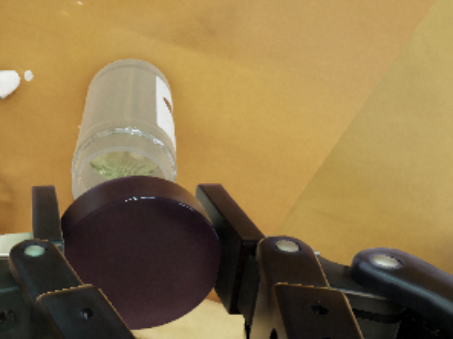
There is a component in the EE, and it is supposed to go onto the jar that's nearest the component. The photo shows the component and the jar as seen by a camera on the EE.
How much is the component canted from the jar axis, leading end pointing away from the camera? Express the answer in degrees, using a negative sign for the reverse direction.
5
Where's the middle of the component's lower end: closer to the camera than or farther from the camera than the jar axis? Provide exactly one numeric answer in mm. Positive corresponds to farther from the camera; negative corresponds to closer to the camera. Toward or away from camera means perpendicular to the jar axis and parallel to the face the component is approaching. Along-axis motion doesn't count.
-18.3
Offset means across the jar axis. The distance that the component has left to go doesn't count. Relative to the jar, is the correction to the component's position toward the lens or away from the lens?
Away from the lens
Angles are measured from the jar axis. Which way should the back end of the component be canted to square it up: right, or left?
It should be canted left.
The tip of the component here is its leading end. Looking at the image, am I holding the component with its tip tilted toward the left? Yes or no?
Yes
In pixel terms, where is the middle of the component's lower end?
(131, 243)
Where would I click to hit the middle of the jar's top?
(121, 189)
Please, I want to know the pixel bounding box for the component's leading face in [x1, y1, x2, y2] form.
[53, 174, 209, 303]
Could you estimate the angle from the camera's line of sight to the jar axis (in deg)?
34°
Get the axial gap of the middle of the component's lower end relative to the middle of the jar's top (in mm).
54.1 mm
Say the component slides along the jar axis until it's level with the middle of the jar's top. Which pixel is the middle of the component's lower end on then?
(135, 149)
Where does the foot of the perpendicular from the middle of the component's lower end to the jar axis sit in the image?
(114, 288)
